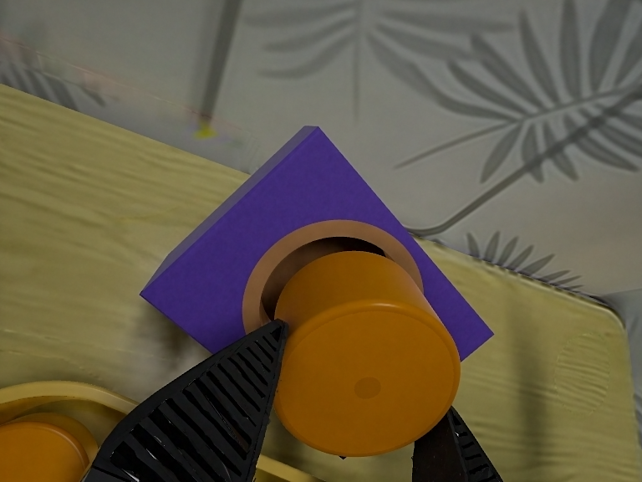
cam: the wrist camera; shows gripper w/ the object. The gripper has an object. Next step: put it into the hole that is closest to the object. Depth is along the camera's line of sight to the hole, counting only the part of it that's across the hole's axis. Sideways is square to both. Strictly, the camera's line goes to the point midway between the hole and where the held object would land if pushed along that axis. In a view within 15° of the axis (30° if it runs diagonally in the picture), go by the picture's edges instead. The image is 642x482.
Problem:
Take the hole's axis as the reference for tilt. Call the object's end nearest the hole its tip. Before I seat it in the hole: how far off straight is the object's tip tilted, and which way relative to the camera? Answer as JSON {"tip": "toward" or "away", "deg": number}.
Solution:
{"tip": "toward", "deg": 2}
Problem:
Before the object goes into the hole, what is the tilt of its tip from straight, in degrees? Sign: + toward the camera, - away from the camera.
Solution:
+2°
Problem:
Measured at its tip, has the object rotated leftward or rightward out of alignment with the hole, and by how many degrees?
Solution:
Rightward, 5°
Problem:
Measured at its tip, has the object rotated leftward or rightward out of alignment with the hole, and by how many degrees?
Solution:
Rightward, 5°
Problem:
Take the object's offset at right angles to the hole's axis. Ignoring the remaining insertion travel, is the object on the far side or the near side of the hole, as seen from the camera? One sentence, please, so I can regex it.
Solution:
It is on the far side.
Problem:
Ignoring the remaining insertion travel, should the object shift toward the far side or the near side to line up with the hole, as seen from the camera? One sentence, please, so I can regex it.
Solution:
It should shift toward the near side.
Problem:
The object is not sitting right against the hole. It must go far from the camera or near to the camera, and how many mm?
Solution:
Near to the camera, by 2.9 mm.
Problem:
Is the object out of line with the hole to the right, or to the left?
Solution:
right
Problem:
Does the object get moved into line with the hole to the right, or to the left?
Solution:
left
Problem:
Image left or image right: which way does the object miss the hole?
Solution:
Image right
